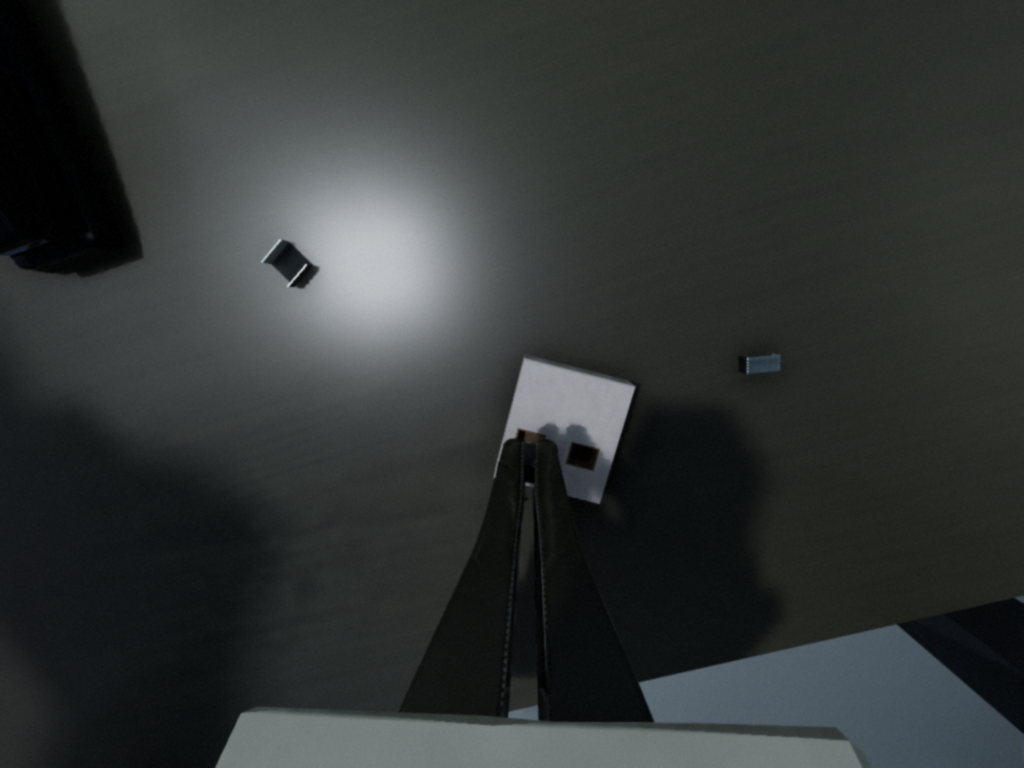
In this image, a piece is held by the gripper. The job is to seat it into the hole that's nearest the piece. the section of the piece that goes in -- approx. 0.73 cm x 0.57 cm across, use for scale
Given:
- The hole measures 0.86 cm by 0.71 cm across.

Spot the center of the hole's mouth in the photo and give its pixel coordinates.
(529, 442)
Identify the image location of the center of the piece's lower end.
(529, 450)
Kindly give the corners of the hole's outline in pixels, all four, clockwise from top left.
(519, 430), (544, 436), (538, 455), (514, 449)
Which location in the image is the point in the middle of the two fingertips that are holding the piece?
(529, 447)
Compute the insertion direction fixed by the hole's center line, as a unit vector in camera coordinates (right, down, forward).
[0.04, -0.17, 0.98]
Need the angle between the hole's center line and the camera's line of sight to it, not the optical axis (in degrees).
17°
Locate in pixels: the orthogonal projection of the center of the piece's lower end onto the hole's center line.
(529, 460)
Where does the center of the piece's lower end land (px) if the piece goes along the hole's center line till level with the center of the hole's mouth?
(529, 433)
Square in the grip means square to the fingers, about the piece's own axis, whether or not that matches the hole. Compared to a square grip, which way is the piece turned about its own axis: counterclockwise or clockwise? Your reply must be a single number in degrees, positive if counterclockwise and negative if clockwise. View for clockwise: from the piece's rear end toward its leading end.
-12
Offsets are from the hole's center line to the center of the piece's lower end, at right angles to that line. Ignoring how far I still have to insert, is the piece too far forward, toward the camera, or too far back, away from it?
It's too far forward.
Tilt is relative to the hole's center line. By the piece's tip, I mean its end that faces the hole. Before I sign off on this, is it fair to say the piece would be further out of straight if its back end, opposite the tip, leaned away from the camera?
Yes
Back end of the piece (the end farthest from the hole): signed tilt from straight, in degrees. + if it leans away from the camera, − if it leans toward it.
15°
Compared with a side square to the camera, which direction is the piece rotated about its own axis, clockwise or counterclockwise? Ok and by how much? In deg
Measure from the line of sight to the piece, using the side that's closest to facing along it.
clockwise, 12°
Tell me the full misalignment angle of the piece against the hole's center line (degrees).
15°
